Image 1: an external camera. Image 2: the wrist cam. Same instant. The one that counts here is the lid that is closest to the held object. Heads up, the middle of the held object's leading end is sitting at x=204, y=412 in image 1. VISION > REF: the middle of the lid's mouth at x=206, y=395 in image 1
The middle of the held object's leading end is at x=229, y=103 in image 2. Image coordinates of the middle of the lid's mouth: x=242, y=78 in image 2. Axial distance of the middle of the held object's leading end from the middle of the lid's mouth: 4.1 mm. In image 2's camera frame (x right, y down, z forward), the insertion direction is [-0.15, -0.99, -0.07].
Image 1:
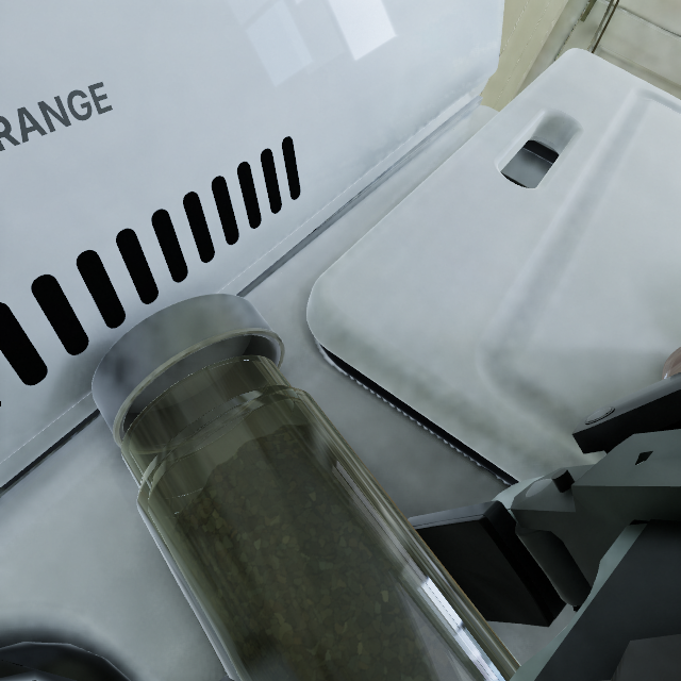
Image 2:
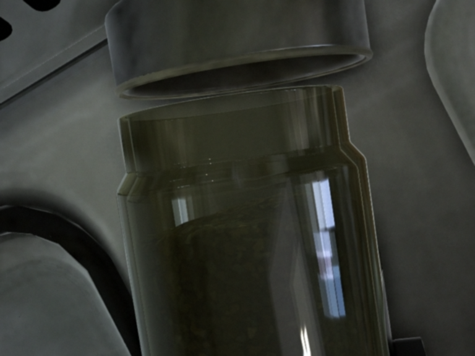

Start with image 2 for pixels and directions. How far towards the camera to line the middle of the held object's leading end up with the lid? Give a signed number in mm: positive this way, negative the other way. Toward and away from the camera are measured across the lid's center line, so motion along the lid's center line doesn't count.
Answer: 0
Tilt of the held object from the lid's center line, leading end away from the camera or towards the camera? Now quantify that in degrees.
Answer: away, 1°
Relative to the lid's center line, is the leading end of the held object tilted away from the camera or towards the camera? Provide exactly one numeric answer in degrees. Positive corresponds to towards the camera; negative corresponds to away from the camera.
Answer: -1
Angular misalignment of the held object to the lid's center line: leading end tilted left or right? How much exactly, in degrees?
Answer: 0°
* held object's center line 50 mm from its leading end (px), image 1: x=328, y=599
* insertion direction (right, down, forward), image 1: [-0.60, -0.71, 0.36]
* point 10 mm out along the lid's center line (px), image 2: x=250, y=133
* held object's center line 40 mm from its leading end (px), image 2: x=261, y=319
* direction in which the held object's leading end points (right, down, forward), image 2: [-0.15, -0.99, -0.06]
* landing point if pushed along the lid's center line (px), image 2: x=226, y=81
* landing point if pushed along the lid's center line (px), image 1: x=196, y=399
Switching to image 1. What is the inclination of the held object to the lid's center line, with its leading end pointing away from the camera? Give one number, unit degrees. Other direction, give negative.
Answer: 1
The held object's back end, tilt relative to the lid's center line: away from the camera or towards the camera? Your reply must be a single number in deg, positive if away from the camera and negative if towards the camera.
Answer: -1
